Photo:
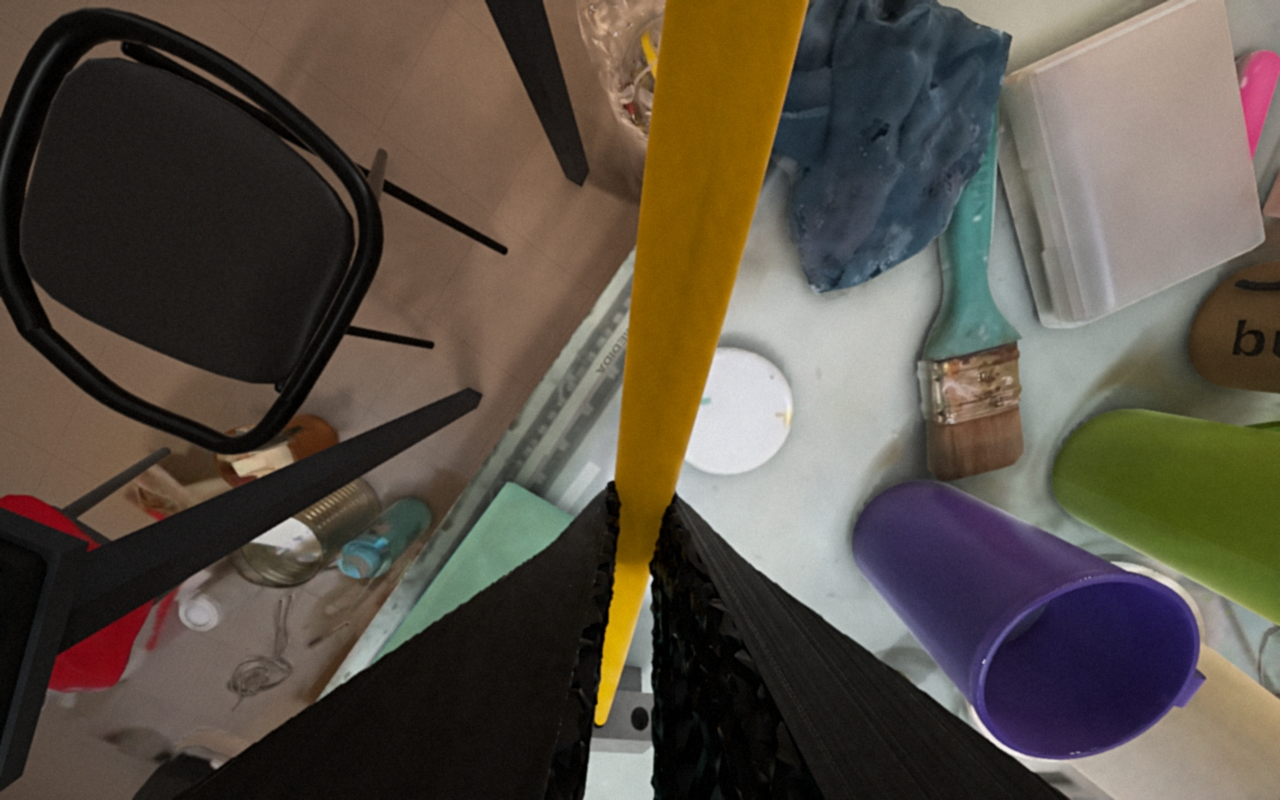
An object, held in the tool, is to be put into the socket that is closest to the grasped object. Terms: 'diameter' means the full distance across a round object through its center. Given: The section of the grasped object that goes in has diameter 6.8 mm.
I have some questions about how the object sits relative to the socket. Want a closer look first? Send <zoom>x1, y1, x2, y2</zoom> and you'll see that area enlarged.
<zoom>540, 670, 640, 770</zoom>
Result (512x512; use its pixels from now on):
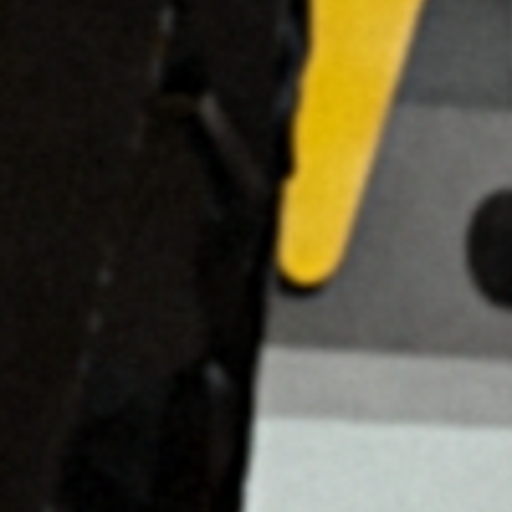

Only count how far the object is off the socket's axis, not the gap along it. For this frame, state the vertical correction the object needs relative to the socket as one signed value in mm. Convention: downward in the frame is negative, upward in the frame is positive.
+2.6 mm

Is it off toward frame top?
No

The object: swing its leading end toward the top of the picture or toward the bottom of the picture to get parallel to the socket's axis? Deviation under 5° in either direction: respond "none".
none

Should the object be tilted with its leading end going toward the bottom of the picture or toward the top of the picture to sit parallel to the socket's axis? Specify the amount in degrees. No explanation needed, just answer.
up, 2.0°

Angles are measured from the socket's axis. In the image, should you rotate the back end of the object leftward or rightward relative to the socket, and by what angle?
Rightward, 5.1°
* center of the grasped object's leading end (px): (310, 238)
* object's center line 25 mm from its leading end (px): (326, 156)
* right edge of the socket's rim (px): (347, 237)
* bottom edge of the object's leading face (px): (307, 282)
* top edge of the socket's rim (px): (302, 173)
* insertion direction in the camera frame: [-0.20, 0.75, 0.63]
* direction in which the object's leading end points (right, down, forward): [-0.12, 0.78, 0.61]

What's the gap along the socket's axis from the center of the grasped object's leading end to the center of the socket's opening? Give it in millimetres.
Can't tell exactly when looking along the axis: probably 0 to 21 mm. A side view would help.
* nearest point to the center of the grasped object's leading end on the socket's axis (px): (316, 204)
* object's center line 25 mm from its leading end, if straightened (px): (351, 170)
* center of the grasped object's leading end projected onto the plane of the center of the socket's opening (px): (292, 268)
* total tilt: 5.5°
